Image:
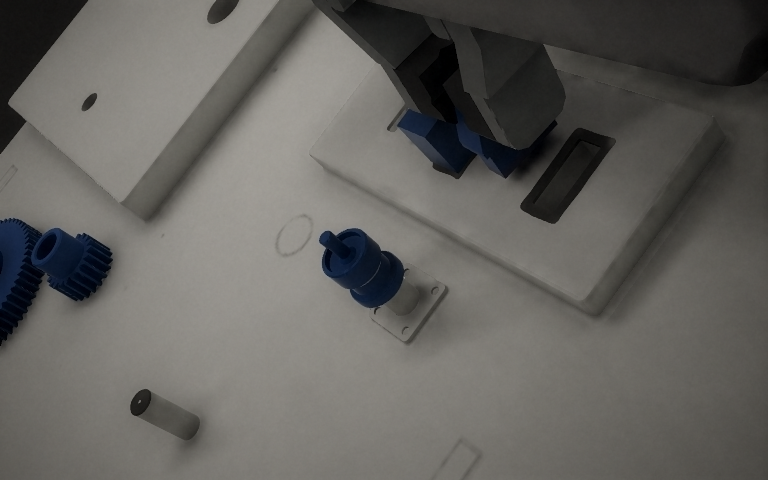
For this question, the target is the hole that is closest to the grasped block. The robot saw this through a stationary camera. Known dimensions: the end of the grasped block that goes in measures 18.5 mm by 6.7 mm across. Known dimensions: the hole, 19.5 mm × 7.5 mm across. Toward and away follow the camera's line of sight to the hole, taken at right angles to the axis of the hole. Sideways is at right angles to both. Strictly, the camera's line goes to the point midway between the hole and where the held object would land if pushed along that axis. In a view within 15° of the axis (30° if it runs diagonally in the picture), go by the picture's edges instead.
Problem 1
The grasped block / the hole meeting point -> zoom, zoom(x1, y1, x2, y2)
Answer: zoom(440, 40, 650, 250)
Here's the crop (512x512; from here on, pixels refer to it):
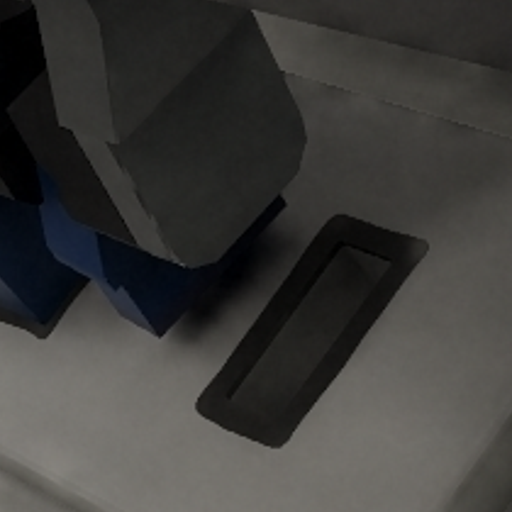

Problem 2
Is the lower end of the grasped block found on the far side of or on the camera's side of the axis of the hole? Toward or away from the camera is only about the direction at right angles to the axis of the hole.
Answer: far side

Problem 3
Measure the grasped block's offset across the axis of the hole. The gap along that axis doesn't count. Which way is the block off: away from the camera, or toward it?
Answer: away

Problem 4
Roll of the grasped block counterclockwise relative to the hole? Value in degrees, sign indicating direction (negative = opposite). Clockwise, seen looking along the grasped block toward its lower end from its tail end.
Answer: -5

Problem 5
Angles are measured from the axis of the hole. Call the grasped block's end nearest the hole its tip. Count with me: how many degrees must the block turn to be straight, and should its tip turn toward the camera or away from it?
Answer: 2 degrees, away from the camera.

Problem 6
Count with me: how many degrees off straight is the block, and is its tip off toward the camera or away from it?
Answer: 2 degrees, toward the camera.

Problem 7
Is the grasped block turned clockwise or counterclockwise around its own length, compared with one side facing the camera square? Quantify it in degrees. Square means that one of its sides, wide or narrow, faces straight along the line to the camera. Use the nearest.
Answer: counterclockwise, 19°

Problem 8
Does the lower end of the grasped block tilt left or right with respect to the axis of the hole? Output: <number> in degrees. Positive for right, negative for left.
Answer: -5

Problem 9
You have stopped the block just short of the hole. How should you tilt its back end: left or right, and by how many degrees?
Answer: Left, 5°
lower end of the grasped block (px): (203, 260)
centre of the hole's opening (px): (308, 329)
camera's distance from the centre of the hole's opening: 22.6 cm
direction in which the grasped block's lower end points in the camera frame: [0.52, 0.57, 0.64]
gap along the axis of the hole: 4 mm
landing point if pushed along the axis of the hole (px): (220, 280)
